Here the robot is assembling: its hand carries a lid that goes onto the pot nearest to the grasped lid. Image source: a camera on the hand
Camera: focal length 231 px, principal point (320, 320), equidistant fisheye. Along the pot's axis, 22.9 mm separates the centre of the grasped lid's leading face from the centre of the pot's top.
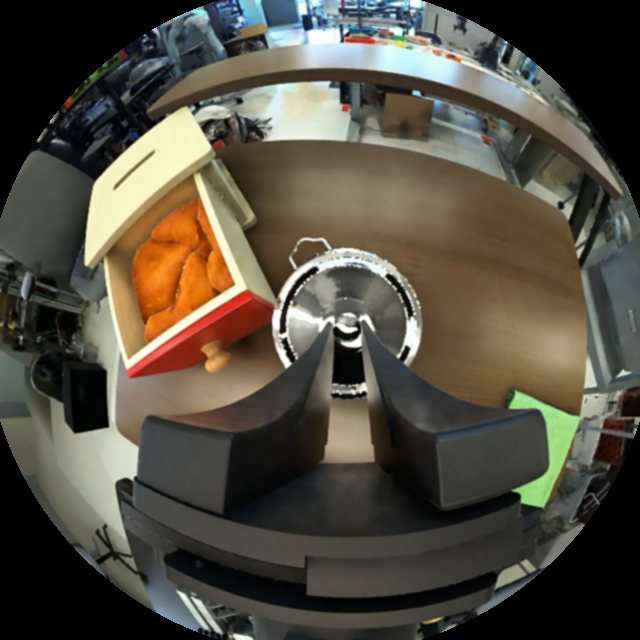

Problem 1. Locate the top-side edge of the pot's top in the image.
(341, 248)
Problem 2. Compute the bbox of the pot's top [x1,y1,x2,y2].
[279, 248, 407, 374]
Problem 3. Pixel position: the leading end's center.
(347, 326)
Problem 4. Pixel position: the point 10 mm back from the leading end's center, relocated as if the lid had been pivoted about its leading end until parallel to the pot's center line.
(347, 324)
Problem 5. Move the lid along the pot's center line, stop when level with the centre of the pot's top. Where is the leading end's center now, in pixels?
(346, 331)
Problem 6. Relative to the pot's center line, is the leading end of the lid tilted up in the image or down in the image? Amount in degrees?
Up, 13 degrees
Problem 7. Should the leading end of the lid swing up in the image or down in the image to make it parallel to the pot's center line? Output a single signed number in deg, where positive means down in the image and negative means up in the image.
13
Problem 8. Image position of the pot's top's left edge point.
(278, 308)
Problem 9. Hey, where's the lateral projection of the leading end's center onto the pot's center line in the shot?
(343, 299)
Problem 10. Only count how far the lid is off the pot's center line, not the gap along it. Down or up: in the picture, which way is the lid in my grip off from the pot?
down
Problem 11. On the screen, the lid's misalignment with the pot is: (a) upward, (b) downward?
(b) downward
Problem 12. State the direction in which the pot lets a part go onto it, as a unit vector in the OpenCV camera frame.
[0.10, 0.18, 0.98]
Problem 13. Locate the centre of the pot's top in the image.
(343, 307)
